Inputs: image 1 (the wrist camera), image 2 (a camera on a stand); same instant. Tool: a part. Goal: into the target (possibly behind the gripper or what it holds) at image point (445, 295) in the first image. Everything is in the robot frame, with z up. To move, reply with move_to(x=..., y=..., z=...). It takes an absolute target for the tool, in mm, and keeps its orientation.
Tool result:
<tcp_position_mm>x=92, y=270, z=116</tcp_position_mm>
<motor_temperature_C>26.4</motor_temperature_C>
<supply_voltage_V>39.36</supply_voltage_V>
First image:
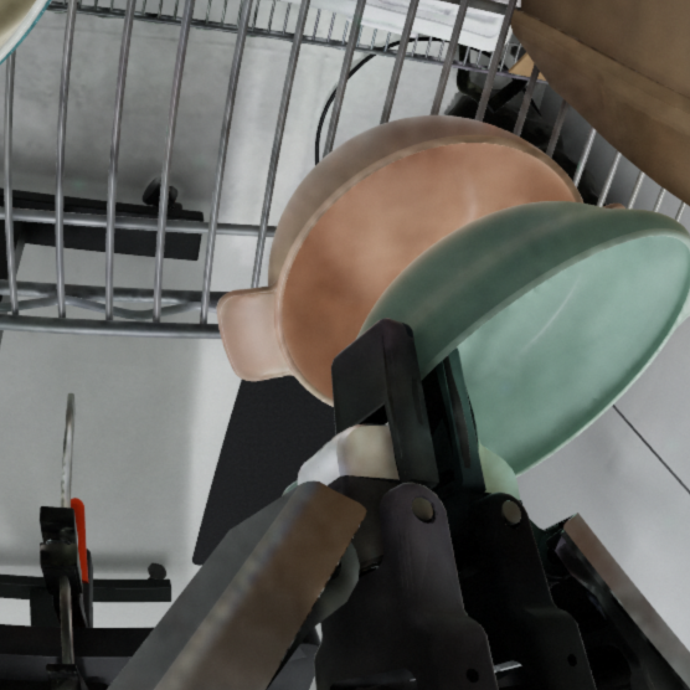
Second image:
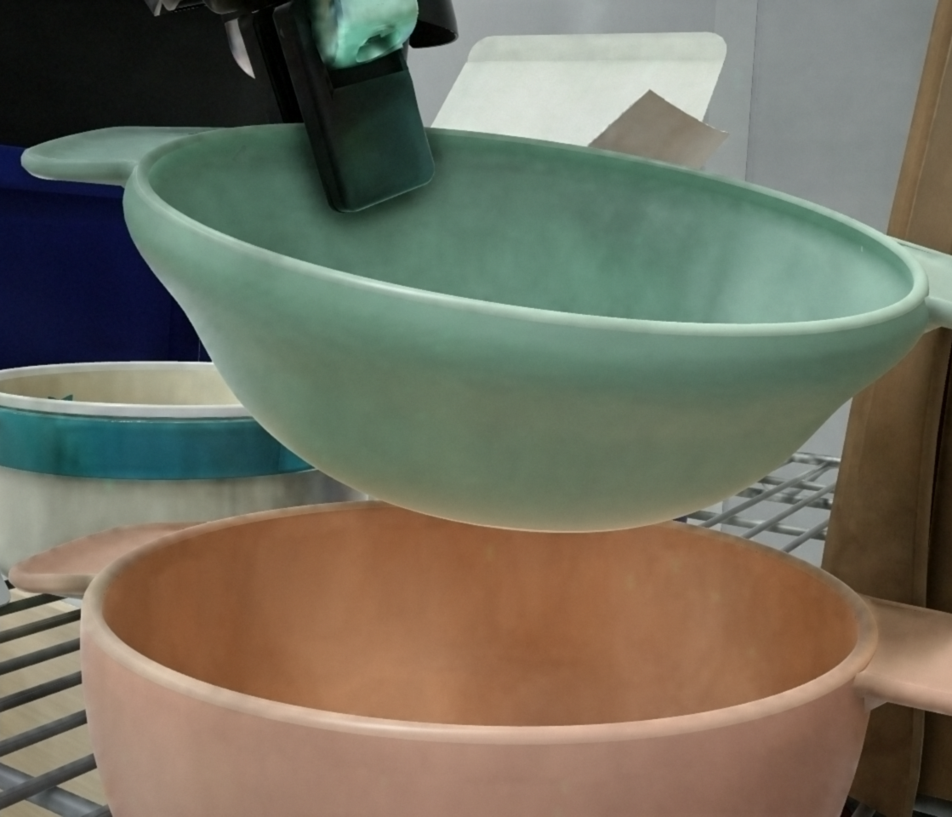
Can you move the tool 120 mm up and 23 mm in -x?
move_to(x=69, y=270, z=236)

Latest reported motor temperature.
26.4 C

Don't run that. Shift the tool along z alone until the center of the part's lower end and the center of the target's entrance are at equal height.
move_to(x=92, y=270, z=93)
